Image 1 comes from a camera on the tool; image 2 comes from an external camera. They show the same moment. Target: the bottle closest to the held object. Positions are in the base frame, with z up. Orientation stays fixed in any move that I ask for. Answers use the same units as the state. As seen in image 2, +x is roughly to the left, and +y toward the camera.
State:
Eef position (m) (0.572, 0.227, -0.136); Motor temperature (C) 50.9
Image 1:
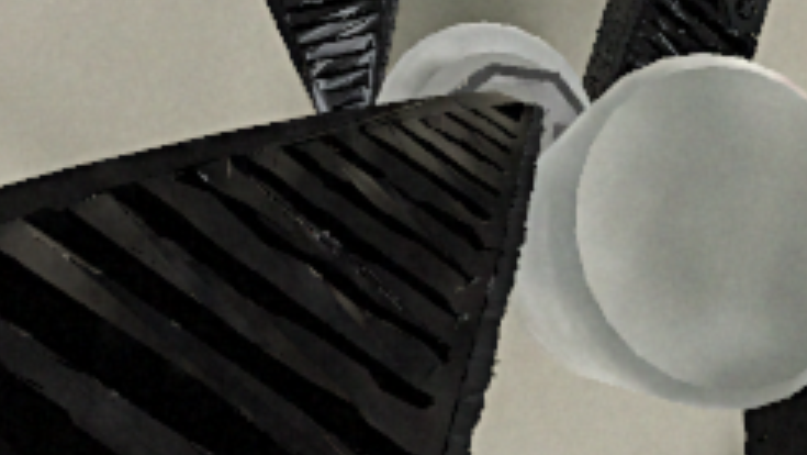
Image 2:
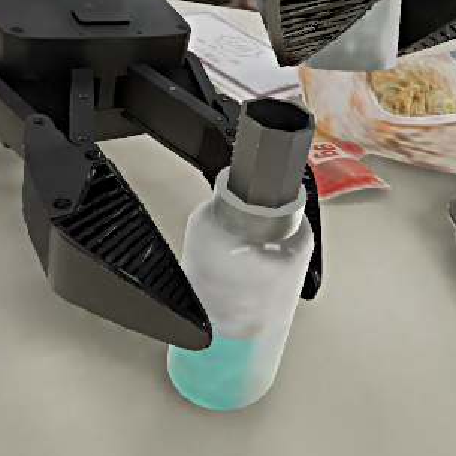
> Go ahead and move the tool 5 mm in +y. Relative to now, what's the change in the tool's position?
(0.000, 0.005, 0.000)
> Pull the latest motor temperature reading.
50.9 C
